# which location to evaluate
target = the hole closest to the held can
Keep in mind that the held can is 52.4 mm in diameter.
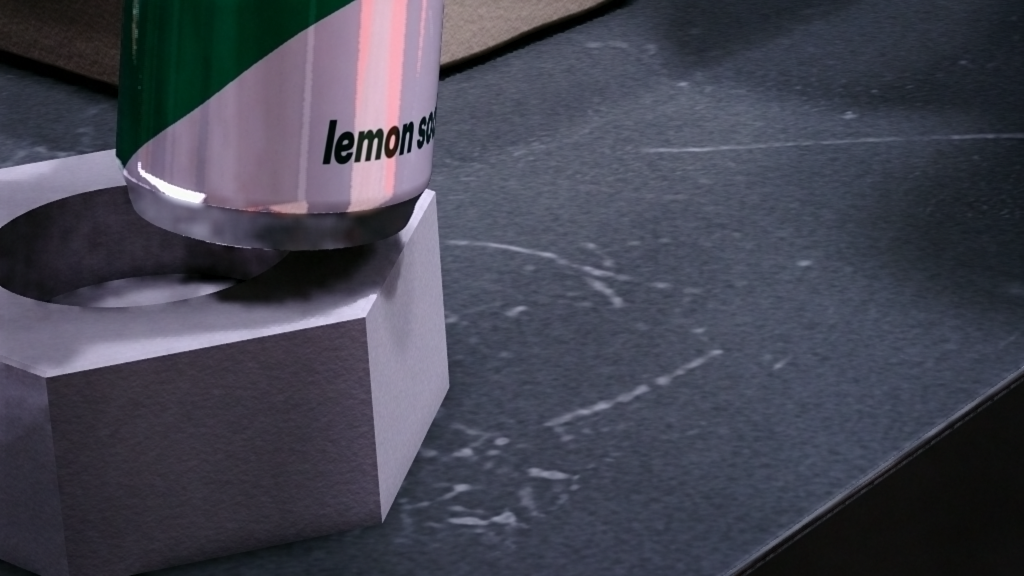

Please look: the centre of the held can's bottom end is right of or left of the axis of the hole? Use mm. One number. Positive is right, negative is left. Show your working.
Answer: Bottom at (271, 211), hole at (140, 242)
Gap along the axis ≈ 8.8 mm
Pushed straight in, it lands at (275, 260)
Its miss has a component of 132.8 px right
Scale that way ≈ 5.94 px/mm
Offset = 132.8 / 5.94 = 22.4 mm
Answer: 22.4
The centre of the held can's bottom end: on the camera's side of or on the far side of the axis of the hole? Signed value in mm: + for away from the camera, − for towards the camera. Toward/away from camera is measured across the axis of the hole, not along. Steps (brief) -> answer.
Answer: Bottom at (271, 211), hole at (140, 242)
Gap along the axis ≈ 8.8 mm
Pushed straight in, it lands at (275, 260)
Its miss has a component of 31.1 px towards the camera
Scale that way ≈ 2.29 px/mm
Offset = 31.1 / 2.29 = 13.6 mm
Answer: -13.6
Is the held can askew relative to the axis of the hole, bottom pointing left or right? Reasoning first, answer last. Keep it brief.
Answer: Bottom at (271, 211)
30 mm back along its center line: (281, 36)
If it were straight, that would be at (255, 42)
The difference has a component of 27.1 px right
At about 6.12 px/mm, that's 27.1 / 6.12 = 4.4 mm
Its top leans asin(4.4 / 30) = 8° that way, so its bottom points left
Answer: Left
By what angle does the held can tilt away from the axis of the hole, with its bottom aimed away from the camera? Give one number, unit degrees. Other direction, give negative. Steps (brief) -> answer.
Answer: If it were straight, the held can would be seen about 68° from end-on
It's seen about 74° from end-on
Its top leans 74 - 68 = 6° away from the camera, so its bottom points towards the camera
Answer: -6
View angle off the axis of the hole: 68 degrees
